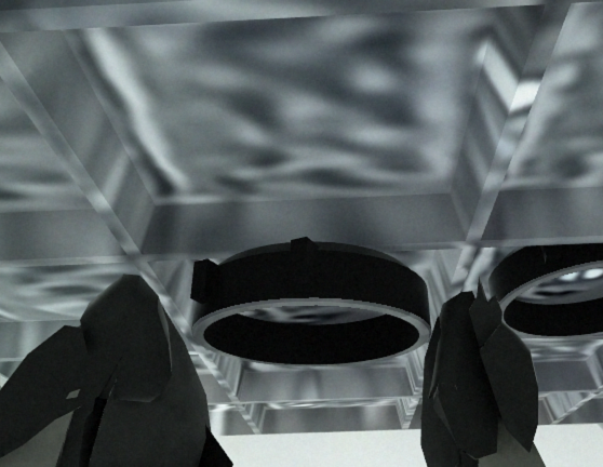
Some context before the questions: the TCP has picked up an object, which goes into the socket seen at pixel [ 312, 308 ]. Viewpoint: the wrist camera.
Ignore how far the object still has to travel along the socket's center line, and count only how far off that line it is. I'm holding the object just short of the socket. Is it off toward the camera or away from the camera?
It's off toward the camera.
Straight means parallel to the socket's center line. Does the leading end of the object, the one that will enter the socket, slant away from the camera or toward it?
toward
